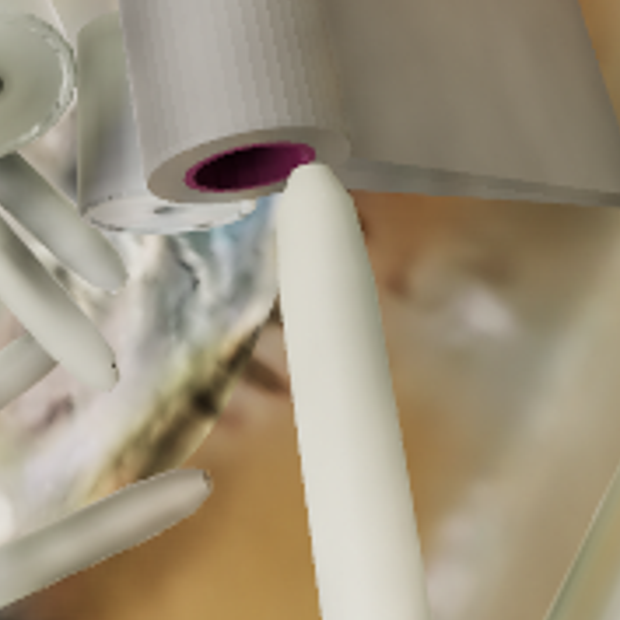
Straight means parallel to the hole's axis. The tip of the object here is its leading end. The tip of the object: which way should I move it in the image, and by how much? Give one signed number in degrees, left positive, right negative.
3.0°

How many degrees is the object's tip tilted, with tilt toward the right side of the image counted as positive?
3.0°

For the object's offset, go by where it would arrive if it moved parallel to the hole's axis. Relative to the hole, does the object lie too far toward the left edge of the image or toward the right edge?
It lies too far toward the right edge.

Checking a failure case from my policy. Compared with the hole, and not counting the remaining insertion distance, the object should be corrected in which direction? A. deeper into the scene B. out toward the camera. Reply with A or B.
A

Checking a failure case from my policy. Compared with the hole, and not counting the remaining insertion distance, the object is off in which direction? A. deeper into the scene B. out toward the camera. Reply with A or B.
B

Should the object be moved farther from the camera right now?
Yes

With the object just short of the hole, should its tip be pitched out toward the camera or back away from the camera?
Out toward the camera
